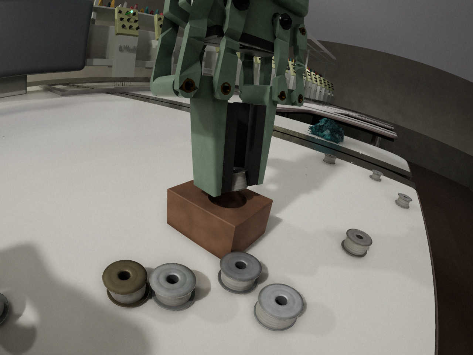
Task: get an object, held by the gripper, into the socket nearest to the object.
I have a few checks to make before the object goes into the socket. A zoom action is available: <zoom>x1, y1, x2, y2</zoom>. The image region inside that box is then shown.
<zoom>190, 130, 290, 230</zoom>
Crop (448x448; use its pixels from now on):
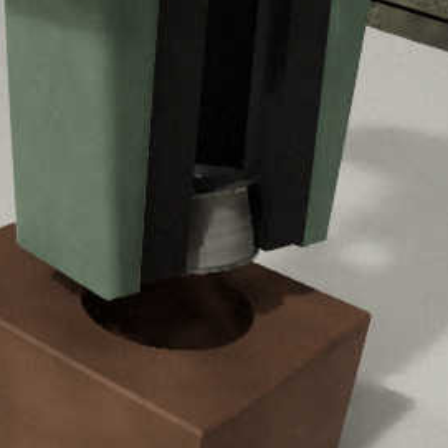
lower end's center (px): (180,259)
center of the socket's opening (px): (167,303)
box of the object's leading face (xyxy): [102, 240, 259, 281]
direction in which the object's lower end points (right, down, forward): [0.04, 0.98, 0.21]
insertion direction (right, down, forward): [-0.15, 0.91, 0.39]
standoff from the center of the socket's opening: 6.3 mm
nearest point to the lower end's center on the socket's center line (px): (173,264)
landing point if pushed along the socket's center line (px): (174,298)

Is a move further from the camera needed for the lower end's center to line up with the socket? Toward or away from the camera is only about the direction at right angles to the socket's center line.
no

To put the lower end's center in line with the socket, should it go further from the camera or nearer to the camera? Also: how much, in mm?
nearer, 1.8 mm

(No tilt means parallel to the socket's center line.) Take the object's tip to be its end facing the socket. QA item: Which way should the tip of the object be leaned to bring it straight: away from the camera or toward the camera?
The tip should be leaned 11° away from the camera.

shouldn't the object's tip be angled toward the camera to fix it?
no

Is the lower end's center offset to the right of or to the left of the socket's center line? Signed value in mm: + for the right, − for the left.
0.8

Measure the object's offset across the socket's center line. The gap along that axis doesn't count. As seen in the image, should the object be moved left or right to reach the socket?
Left

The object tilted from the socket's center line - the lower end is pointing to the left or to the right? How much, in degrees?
right, 11°
